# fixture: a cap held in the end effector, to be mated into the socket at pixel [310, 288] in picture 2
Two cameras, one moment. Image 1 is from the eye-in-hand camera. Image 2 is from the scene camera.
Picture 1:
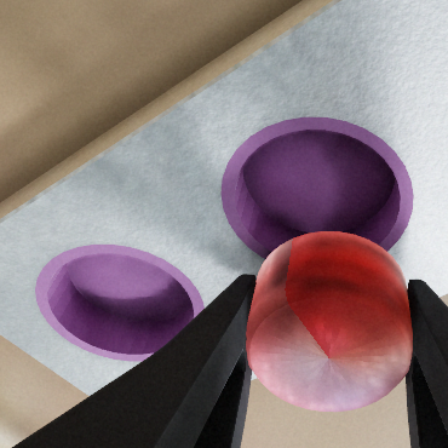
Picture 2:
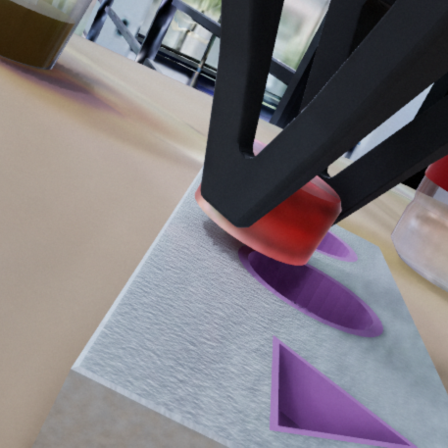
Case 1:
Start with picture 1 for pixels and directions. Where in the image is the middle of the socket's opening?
(317, 202)

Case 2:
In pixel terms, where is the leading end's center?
(331, 294)

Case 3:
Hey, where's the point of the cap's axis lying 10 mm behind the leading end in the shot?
(330, 329)

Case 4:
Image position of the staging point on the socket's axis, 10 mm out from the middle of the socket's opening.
(315, 235)

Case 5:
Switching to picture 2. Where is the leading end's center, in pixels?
(252, 225)

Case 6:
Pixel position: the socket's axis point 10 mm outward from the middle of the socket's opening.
(331, 252)

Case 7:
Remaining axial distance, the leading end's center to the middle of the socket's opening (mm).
4.8 mm

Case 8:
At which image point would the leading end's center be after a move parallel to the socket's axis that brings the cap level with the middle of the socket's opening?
(243, 242)

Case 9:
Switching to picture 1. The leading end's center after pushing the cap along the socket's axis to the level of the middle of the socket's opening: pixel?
(331, 277)

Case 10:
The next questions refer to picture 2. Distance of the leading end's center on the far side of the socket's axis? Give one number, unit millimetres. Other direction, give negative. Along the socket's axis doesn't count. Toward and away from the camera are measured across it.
6.4

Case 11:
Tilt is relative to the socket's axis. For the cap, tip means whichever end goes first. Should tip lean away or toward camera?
toward

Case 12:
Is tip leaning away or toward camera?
away

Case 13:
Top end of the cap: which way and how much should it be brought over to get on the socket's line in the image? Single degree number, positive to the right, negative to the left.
-4°

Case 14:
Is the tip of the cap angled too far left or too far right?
Too far left

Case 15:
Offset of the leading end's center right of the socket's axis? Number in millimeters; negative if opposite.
-19.8

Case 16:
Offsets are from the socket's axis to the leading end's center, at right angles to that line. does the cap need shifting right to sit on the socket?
yes

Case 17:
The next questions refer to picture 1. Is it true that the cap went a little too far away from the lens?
Yes

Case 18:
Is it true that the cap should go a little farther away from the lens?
No
